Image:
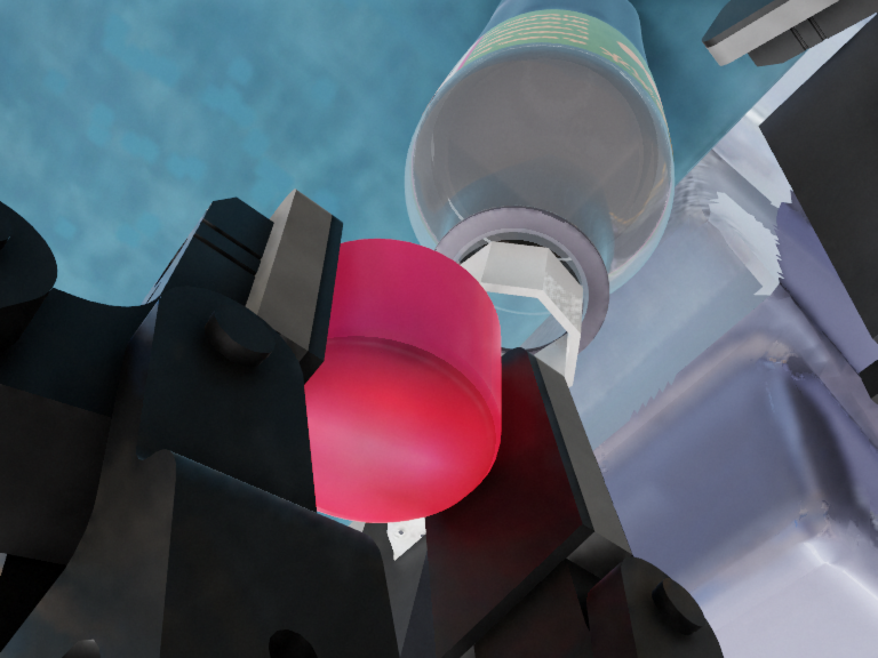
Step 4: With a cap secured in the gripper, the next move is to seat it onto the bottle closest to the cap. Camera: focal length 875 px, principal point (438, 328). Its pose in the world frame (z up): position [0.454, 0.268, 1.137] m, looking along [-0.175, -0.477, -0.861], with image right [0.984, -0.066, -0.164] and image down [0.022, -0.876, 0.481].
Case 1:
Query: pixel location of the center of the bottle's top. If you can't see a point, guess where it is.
(504, 350)

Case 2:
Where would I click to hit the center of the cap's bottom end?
(385, 338)

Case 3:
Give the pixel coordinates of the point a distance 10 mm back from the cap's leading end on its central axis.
(376, 388)

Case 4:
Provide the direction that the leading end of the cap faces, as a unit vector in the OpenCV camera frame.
[0.06, -0.60, 0.80]

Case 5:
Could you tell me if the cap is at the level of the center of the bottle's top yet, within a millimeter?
no

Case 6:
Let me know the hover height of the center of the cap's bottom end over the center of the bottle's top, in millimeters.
23.3

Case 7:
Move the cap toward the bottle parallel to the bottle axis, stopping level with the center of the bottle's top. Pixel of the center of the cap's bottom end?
(418, 263)

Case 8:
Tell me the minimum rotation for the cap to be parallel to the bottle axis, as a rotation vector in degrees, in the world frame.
[-8, -6, 0]

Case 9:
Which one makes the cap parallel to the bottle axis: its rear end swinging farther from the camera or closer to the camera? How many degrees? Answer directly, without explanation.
5.8° closer

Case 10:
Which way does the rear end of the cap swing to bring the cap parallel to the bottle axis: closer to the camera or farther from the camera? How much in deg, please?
5.8° closer

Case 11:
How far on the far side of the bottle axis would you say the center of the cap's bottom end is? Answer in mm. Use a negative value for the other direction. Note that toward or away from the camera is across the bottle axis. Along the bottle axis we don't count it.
-10.4

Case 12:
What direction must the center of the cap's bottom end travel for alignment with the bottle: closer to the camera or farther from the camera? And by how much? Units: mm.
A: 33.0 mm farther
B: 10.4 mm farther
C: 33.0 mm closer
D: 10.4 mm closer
B

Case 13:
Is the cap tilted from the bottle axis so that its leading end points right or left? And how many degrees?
7.8° left

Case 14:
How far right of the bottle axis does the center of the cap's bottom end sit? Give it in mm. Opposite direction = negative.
-16.7

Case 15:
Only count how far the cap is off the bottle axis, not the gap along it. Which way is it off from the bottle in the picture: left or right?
Left

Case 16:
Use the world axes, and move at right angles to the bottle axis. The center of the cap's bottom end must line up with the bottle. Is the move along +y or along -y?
-y

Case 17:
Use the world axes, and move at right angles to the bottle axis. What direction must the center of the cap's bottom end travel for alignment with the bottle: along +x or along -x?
+x
